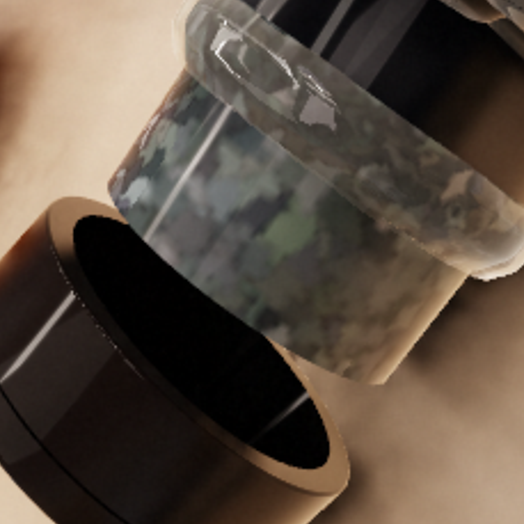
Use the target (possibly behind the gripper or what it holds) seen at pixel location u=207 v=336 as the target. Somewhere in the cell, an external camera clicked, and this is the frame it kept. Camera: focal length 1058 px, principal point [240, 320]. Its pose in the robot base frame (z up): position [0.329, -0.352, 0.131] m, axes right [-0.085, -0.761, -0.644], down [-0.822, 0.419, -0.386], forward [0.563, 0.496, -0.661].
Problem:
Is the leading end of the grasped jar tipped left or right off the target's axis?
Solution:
right
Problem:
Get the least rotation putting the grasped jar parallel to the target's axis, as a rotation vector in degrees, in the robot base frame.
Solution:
[5, 2, -6]
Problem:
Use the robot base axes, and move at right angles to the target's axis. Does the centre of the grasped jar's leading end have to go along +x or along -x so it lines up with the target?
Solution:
-x
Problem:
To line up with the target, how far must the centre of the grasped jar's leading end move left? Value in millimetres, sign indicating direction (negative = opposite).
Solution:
-1.4
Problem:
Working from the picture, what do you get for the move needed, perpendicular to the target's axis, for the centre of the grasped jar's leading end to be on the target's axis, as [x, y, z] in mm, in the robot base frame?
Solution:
[-1.8, -0.7, -0.1]
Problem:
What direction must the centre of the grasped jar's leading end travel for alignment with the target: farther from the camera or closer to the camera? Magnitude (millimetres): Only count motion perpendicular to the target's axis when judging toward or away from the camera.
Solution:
closer, 1.4 mm
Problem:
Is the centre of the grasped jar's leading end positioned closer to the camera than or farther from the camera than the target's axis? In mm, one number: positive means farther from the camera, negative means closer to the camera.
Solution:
1.4
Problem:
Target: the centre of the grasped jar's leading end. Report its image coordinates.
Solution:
[250, 276]
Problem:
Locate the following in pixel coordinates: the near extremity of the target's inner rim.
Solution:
[166, 379]
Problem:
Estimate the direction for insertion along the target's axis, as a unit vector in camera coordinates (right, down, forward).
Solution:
[-0.68, 0.69, 0.26]
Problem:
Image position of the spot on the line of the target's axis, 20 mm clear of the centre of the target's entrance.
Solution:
[320, 221]
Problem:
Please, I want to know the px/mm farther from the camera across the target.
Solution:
2.3
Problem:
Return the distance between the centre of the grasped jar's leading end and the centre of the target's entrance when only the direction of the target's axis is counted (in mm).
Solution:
9.0 mm
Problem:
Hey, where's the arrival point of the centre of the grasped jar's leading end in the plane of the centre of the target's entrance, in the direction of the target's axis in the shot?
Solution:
[201, 326]
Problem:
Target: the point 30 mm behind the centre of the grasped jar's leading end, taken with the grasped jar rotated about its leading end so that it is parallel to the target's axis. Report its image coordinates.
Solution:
[429, 95]
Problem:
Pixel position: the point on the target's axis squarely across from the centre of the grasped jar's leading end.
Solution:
[257, 286]
